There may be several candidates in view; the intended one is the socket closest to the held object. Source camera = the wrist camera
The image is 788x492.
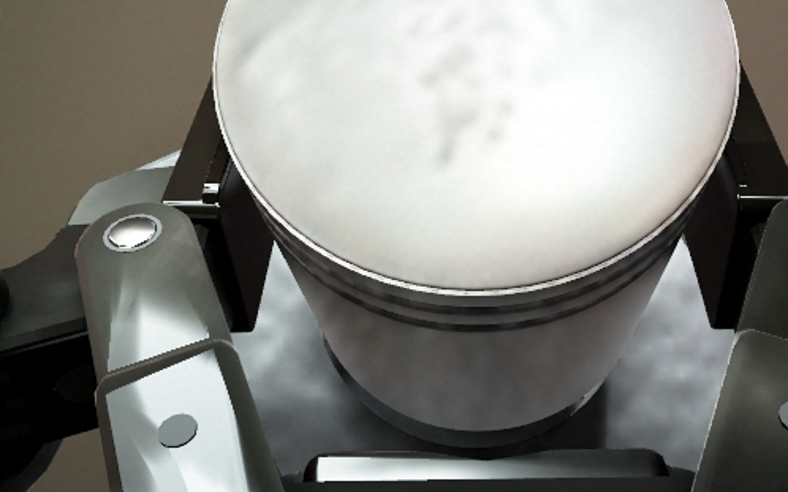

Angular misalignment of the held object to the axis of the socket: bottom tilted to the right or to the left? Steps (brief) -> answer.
Bottom at [478, 262]
50 mm back along its center line: [476, 122]
If it were straight, that would be at [510, 147]
The difference has a component of 39.5 px to the left
At about 7.82 px/mm, that's 39.5 / 7.82 = 5.1 mm
Its tail end leans asin(5.1 / 50) = 6° that way, so its bottom points to the right
Final answer: right

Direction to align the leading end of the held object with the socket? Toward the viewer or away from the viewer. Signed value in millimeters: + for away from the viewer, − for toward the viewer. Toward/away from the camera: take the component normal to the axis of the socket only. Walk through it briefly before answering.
Bottom at [478, 262], socket at [474, 284]
Gap along the axis ≈ 13.4 mm
Pushed straight in, it lands at [472, 283]
Its miss has a component of 0.5 px away from the viewer
Scale that way ≈ 5.09 px/mm
Offset = 0.5 / 5.09 = 0.1 mm
Final answer: -0.1

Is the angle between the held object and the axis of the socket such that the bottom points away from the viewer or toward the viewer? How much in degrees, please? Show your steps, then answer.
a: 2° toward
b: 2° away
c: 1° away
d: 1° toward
Bottom at [478, 262]
50 mm back along its center line: [476, 122]
If it were straight, that would be at [510, 147]
The difference has a component of 15.2 px away from the viewer
At about 7.07 px/mm, that's 15.2 / 7.07 = 2.1 mm
Its tail end leans asin(2.1 / 50) = 2° that way, so its bottom points toward the viewer
Final answer: a
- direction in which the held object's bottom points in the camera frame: [0.00, 0.44, 0.90]
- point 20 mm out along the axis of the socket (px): [483, 252]
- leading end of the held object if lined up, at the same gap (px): [479, 263]
